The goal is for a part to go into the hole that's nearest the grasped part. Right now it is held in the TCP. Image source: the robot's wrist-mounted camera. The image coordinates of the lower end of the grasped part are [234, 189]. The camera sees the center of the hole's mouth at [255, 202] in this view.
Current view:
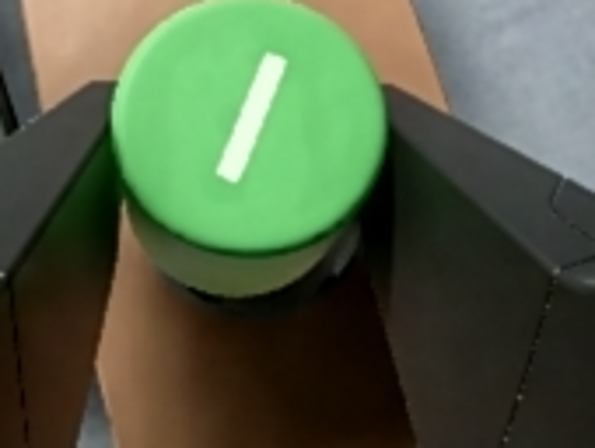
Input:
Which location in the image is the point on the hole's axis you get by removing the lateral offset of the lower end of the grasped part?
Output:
[257, 197]
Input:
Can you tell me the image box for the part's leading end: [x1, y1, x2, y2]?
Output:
[124, 87, 343, 297]
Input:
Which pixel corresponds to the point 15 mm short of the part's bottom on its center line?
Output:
[243, 155]
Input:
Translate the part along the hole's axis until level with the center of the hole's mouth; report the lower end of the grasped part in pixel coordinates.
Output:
[233, 194]
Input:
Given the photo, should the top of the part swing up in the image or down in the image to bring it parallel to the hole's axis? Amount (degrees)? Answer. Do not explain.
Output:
3° down
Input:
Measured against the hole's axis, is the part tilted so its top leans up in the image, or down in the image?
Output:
Up
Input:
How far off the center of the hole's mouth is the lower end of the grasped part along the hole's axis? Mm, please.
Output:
Can't tell exactly when looking along the axis: probably 0 to 8 mm. A side view would help.
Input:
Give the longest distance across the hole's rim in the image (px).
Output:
220
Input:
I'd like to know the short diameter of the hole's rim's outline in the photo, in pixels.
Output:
213
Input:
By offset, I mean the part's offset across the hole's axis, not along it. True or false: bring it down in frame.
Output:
True
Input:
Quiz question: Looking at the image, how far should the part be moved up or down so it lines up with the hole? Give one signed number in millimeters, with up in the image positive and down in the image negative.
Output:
-1 mm
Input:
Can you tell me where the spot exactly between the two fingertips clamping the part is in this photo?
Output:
[226, 125]
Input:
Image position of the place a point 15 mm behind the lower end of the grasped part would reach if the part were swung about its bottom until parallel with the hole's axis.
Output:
[242, 161]
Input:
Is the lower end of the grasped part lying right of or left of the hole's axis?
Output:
Left
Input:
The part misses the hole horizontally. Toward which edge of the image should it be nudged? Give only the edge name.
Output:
right
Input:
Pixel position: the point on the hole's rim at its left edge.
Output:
[144, 203]
